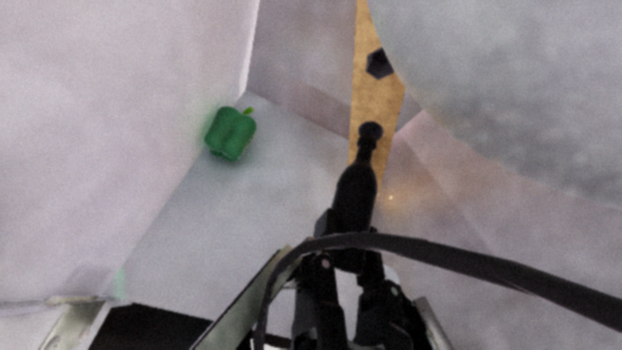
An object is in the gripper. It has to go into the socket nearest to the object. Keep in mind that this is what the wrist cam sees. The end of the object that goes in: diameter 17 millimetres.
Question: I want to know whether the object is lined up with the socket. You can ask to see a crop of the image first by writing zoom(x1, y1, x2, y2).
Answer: zoom(300, 100, 430, 230)
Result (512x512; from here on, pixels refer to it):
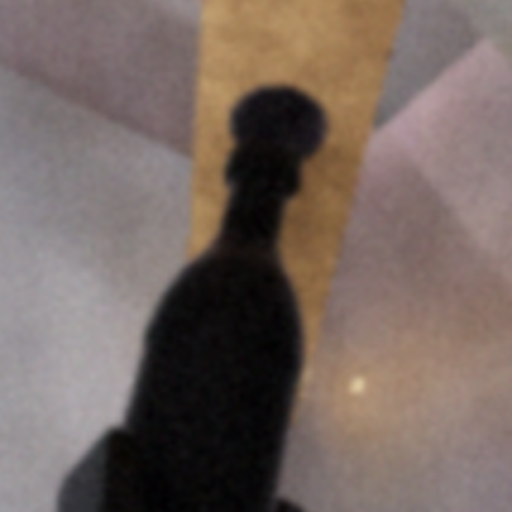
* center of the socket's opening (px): [276, 126]
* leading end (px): [266, 160]
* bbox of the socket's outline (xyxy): [233, 90, 321, 160]
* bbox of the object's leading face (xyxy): [227, 135, 305, 182]
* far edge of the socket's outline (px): [267, 159]
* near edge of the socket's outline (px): [286, 91]
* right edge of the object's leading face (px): [304, 167]
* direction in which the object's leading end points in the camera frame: [0.29, -0.88, 0.38]
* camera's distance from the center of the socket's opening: 19.8 cm
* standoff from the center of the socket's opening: 13.0 mm
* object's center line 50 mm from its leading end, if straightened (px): [218, 329]
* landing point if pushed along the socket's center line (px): [275, 124]

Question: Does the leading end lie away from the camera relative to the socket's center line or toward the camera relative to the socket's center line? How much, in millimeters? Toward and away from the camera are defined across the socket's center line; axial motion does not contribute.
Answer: toward, 0.5 mm

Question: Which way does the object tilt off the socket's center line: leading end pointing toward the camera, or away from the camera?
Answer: toward

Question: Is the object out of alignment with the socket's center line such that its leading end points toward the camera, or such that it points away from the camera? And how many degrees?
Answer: toward, 14°
